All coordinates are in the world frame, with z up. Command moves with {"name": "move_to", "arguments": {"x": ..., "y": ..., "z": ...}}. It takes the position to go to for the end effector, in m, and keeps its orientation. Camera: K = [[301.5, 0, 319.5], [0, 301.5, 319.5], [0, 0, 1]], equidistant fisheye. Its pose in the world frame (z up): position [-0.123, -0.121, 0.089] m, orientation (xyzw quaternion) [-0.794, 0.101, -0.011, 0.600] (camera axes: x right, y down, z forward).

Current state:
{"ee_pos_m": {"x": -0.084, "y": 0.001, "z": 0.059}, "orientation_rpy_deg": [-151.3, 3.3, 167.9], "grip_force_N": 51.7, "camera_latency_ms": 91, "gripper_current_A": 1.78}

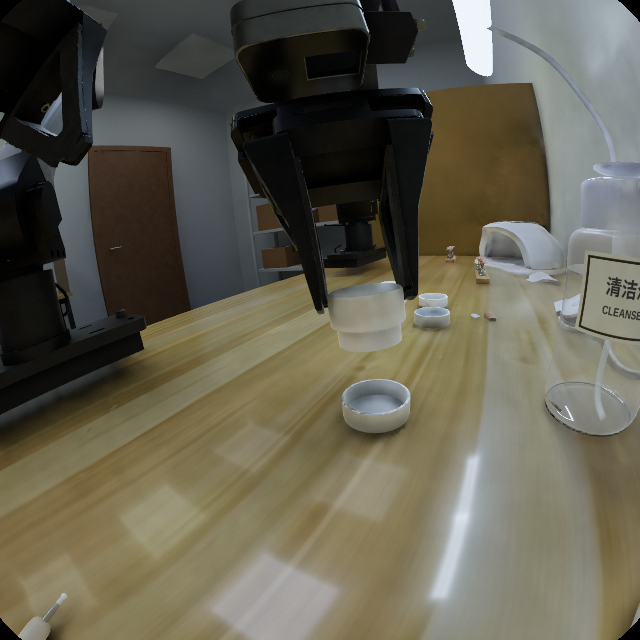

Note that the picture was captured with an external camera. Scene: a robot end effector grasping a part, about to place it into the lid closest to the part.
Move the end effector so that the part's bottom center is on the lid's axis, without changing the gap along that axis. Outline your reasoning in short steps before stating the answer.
Now at {"x": -0.084, "y": 0.001, "z": 0.059}
Move by {"x": 0.001, "y": -0.003, "z": 0.000}
x: -0.084 + 0.001 = -0.083
y: 0.001 - 0.003 = -0.002
z: 0.059 + 0.000 = 0.059
Answer: {"name": "move_to", "arguments": {"x": -0.083, "y": -0.002, "z": 0.059}}
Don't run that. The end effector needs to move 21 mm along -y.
{"name": "move_to", "arguments": {"x": -0.084, "y": -0.020, "z": 0.059}}
